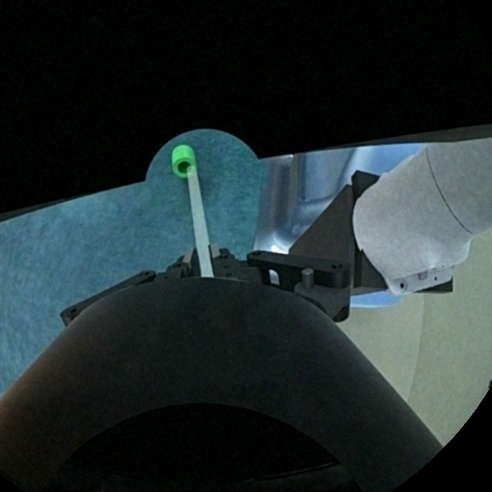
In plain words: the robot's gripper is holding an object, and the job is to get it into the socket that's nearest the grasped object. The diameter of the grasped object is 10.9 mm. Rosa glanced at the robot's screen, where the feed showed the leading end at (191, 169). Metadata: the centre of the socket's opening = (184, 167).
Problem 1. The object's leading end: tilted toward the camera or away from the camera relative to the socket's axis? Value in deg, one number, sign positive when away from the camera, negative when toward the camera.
-0.5
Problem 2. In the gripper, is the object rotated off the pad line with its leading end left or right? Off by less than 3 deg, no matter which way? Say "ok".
ok
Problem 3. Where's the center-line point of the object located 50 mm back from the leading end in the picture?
(195, 196)
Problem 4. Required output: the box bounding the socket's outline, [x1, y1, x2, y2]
[177, 161, 191, 173]
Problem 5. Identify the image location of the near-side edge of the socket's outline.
(183, 161)
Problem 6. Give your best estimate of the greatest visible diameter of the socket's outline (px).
14 px
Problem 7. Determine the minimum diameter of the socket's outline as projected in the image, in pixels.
12 px
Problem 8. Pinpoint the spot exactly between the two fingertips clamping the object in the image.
(204, 261)
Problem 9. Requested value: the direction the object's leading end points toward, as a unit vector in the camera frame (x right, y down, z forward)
[-0.14, -0.71, 0.69]
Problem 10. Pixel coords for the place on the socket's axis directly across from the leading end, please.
(184, 168)
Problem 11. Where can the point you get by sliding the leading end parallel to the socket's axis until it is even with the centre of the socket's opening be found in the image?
(191, 168)
